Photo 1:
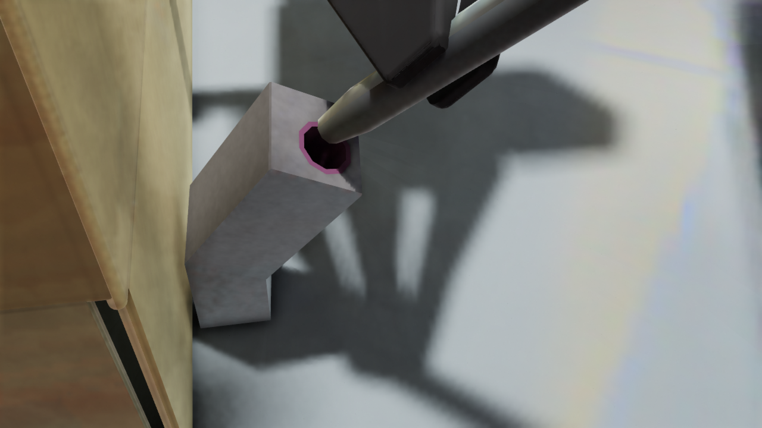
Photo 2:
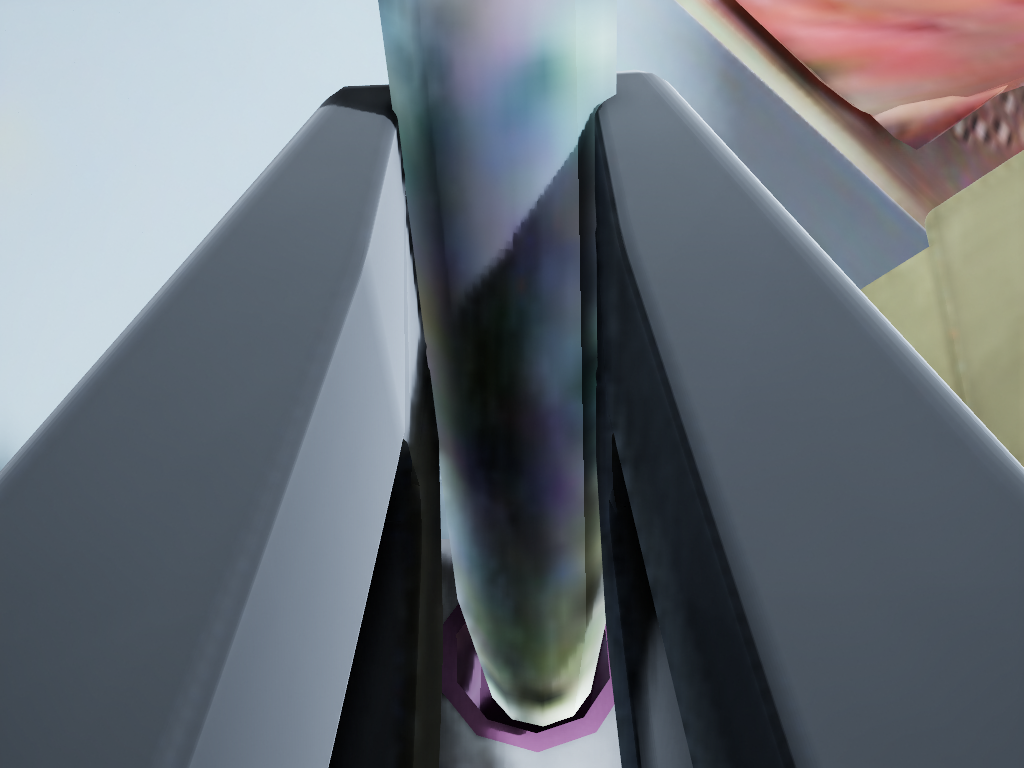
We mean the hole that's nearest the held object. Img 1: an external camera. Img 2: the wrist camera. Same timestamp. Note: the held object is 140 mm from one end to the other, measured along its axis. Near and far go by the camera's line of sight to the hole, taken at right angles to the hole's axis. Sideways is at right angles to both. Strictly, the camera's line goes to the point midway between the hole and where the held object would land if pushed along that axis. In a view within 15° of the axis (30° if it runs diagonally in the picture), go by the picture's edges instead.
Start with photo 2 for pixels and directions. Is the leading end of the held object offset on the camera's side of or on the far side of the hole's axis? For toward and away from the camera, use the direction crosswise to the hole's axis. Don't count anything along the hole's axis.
camera's side
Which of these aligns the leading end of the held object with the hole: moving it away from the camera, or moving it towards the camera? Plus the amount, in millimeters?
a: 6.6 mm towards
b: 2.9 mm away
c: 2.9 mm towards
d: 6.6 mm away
b
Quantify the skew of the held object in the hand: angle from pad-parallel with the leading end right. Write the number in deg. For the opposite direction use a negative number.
0
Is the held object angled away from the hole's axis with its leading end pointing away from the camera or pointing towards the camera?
towards
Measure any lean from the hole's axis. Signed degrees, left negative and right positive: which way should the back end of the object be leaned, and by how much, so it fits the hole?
+6°
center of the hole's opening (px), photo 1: (325, 147)
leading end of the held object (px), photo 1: (330, 129)
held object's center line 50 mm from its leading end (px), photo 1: (506, 15)
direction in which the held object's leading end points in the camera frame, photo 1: [-0.61, 0.28, 0.74]
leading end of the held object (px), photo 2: (540, 679)
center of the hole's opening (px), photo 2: (532, 654)
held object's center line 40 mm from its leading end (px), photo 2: (505, 123)
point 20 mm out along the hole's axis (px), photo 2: (551, 488)
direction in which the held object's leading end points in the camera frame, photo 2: [0.05, 0.73, 0.68]
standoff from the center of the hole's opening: 2.6 mm
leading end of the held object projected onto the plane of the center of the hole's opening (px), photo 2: (538, 696)
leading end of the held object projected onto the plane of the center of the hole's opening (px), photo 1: (323, 135)
